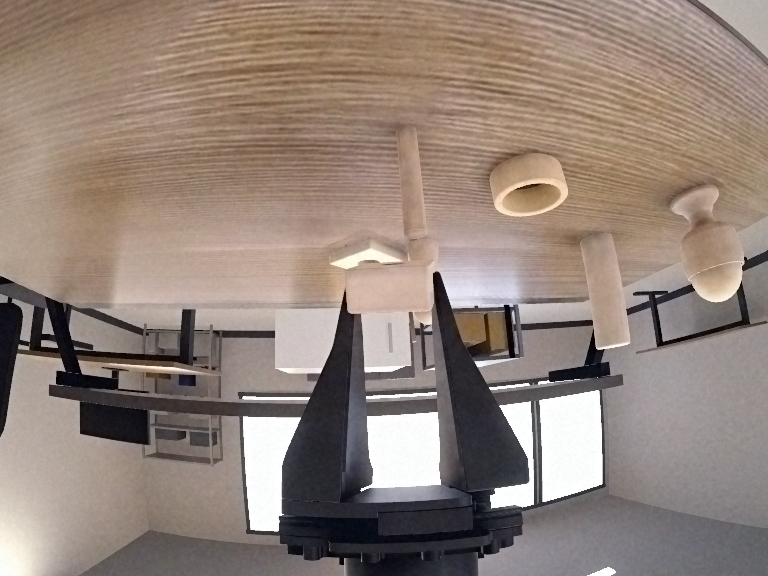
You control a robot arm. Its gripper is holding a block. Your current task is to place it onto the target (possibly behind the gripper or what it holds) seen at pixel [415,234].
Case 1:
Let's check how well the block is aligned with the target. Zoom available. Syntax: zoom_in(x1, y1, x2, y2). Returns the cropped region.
zoom_in(320, 180, 480, 340)
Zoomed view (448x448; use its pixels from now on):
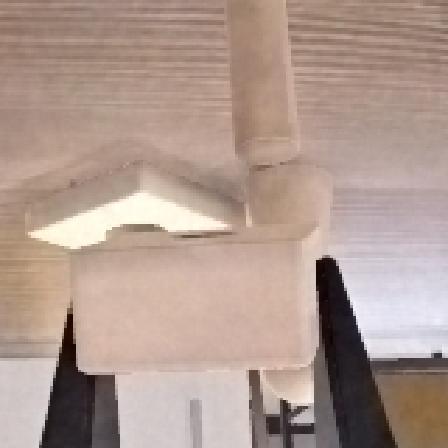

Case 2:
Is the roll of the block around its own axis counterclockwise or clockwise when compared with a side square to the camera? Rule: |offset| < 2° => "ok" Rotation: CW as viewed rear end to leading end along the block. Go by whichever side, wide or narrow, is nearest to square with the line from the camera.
Counterclockwise

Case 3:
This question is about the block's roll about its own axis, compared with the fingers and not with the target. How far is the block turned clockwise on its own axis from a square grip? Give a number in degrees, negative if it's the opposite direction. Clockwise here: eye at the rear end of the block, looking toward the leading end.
-9

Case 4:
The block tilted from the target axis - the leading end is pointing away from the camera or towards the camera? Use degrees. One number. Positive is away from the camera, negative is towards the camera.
-23

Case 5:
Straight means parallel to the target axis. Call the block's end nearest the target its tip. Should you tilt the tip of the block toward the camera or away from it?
away

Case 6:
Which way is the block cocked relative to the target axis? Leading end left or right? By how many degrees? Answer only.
0°

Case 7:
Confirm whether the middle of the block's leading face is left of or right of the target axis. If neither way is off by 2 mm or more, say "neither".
Left

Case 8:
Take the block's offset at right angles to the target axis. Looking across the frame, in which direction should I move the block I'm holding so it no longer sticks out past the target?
To the right.

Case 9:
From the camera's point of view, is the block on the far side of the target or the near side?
The far side

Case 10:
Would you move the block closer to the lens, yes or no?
Yes
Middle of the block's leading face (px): (202, 235)
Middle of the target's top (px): (267, 153)
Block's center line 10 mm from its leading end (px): (207, 309)
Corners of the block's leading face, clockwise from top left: (63, 252), (120, 234), (320, 221), (307, 237)
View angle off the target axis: 66°
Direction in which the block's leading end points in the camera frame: [-0.07, -0.99, -0.13]
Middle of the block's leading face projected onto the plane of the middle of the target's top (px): (199, 171)
